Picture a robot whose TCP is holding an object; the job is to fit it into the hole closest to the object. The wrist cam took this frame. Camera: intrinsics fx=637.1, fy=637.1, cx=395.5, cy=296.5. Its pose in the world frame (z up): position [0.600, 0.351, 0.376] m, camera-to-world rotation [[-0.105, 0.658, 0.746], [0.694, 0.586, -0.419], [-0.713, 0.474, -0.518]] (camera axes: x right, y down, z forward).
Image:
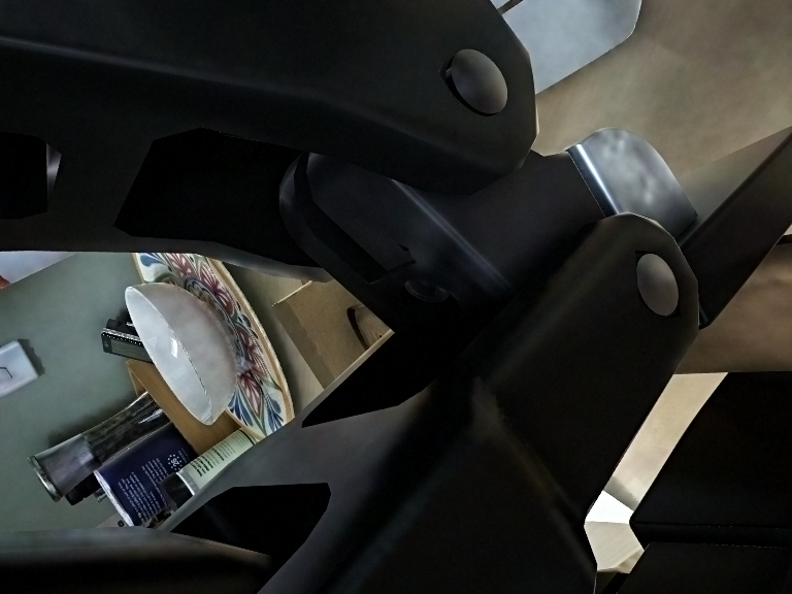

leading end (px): (376, 335)
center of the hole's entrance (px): (377, 337)
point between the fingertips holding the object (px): (782, 273)
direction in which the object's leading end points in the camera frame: [-0.31, 0.08, 0.95]
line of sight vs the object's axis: 16.4 degrees
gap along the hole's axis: 2.7 mm
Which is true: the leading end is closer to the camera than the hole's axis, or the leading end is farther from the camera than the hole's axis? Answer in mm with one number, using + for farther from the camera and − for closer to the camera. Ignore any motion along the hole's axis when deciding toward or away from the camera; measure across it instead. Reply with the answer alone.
-1.5
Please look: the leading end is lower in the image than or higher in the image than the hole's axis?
higher
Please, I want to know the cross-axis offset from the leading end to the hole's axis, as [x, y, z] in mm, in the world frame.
[0.7, 1.0, -1.2]
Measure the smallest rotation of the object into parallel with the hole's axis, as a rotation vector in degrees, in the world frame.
[-8, -11, -1]
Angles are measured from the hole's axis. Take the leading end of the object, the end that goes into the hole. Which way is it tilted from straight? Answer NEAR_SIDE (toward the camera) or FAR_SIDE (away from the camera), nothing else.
FAR_SIDE
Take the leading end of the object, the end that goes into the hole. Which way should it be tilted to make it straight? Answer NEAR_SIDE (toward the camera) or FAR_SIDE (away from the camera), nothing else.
NEAR_SIDE
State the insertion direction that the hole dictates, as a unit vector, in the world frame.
[0.80, -0.59, 0.00]
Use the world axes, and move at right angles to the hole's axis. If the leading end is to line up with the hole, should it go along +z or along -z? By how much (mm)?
1.2 mm -z
